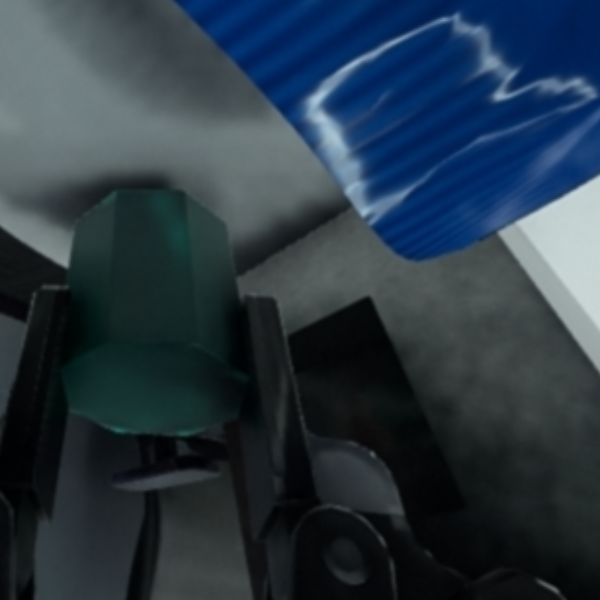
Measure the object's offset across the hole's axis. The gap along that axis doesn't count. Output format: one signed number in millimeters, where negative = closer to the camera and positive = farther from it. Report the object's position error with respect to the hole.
19
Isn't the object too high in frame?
Yes
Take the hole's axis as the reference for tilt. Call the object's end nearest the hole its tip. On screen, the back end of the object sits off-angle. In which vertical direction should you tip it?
Down
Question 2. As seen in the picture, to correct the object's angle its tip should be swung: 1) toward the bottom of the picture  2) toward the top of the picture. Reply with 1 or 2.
2
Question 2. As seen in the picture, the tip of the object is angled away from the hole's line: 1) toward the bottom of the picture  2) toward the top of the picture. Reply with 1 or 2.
1
